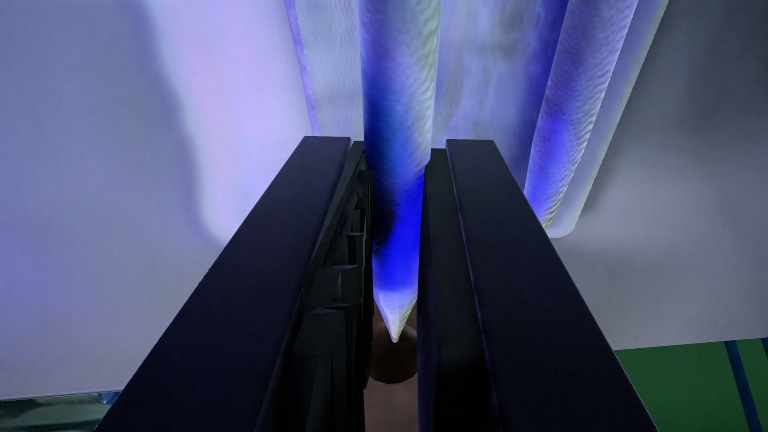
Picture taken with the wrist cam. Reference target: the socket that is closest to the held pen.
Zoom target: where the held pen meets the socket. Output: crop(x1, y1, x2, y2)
crop(320, 230, 510, 420)
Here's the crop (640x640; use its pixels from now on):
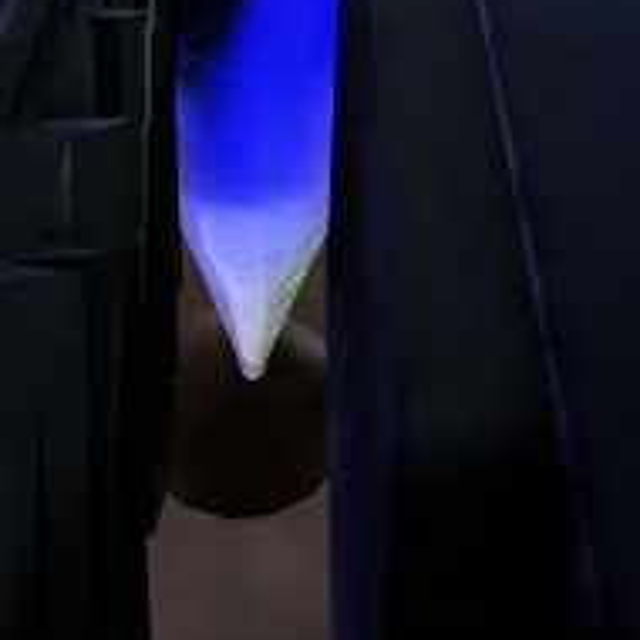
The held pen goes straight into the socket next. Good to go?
Yes. It's lined up and straight, so guide it straight in.
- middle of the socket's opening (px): [240, 409]
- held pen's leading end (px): [252, 369]
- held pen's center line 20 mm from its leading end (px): [254, 196]
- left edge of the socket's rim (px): [126, 412]
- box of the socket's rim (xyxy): [128, 308, 352, 517]
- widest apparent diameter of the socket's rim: 227 px
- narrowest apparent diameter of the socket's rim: 208 px
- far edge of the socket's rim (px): [237, 306]
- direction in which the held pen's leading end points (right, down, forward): [0.01, 0.60, 0.80]
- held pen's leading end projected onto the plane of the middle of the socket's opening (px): [252, 382]
